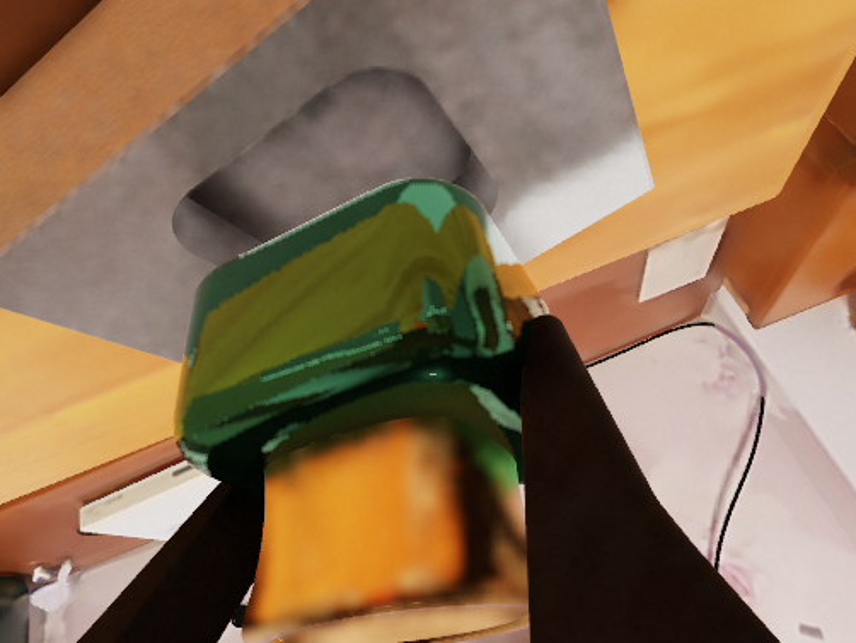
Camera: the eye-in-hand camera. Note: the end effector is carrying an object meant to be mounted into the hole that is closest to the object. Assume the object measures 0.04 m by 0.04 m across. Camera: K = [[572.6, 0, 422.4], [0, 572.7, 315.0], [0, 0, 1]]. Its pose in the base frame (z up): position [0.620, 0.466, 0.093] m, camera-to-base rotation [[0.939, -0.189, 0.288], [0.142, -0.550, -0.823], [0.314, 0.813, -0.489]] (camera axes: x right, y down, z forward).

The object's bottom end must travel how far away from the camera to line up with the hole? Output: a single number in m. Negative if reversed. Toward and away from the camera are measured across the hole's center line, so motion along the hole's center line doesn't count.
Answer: 0.0000
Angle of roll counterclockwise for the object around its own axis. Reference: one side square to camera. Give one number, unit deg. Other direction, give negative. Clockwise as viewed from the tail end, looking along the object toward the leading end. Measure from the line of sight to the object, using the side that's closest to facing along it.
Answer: 29
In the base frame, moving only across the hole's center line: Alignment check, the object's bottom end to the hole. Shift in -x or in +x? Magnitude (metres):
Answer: -x, 0.0003 m
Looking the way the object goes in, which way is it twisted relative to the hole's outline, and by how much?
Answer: Clockwise, 2°
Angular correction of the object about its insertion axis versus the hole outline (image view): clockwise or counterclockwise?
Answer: counterclockwise
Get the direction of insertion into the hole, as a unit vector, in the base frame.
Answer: [0.00, 0.00, -1.00]
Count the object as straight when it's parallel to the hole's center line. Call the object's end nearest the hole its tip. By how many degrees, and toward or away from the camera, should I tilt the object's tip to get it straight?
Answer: 6 degrees, toward the camera.
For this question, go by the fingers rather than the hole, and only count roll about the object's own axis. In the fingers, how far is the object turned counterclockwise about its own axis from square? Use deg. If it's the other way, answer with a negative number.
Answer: 0
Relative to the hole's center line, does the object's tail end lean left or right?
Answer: left
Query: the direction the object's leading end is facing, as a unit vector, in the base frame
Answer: [0.23, -0.04, -0.97]
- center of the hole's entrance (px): (351, 216)
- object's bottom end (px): (383, 302)
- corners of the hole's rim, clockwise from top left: (141, 228), (391, 36), (512, 207), (327, 322)
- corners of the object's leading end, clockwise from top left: (169, 281), (446, 143), (557, 320), (346, 395)
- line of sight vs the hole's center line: 49°
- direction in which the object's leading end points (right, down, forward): [-0.10, -0.81, 0.57]
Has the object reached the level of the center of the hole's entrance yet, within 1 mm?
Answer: no
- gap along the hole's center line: 0.0168 m
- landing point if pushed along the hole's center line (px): (352, 215)
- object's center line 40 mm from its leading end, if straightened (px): (489, 606)
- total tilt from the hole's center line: 13°
